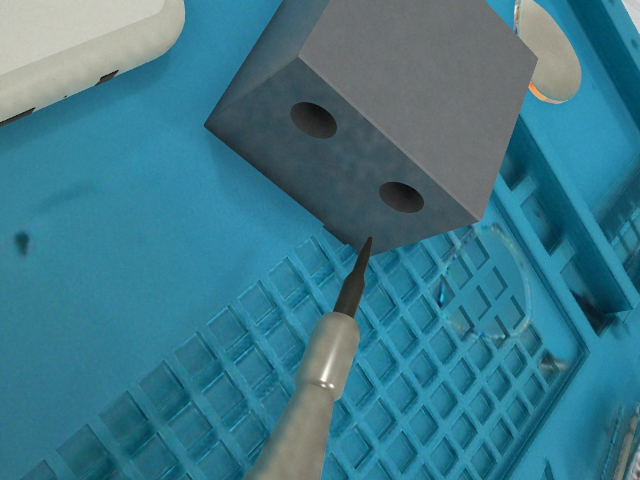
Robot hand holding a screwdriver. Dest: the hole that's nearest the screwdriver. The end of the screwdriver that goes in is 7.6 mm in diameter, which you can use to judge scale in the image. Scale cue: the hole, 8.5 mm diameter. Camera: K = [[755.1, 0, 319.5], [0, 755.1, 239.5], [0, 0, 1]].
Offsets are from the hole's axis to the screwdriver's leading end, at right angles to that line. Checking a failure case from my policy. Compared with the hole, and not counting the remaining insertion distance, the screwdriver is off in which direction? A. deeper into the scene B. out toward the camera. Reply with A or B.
A
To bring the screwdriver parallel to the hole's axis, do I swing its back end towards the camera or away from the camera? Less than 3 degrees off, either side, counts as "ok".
away
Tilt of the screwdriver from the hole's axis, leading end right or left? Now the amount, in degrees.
left, 3 degrees
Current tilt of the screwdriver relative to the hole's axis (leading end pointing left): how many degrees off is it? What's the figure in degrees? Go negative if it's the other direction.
3
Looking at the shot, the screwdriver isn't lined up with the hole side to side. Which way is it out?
Left
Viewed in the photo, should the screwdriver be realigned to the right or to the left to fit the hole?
Right
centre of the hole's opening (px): [401, 197]
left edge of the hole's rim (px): [379, 188]
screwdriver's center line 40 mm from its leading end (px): [296, 448]
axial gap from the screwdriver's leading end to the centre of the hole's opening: 8.9 mm
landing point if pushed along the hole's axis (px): [387, 199]
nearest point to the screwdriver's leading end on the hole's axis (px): [384, 236]
